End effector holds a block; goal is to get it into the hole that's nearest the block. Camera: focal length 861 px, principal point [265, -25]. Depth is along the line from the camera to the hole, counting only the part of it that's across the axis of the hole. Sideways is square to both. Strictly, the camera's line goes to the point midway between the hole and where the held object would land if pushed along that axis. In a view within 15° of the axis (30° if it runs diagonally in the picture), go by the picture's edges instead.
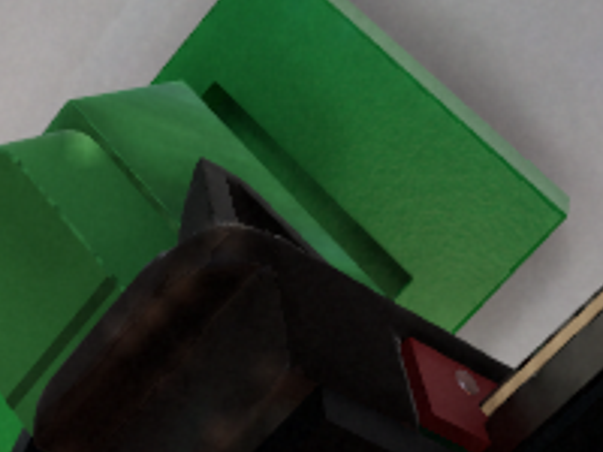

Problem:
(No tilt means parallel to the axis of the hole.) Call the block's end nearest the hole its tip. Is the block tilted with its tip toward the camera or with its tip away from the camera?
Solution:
It's tilted 5° with its tip toward the camera.
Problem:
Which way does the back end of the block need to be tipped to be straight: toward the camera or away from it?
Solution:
The back end needs to be tipped toward the camera.
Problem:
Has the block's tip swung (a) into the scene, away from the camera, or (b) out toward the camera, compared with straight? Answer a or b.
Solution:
b
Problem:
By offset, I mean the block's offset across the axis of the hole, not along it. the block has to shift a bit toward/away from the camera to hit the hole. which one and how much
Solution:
away, 4 mm
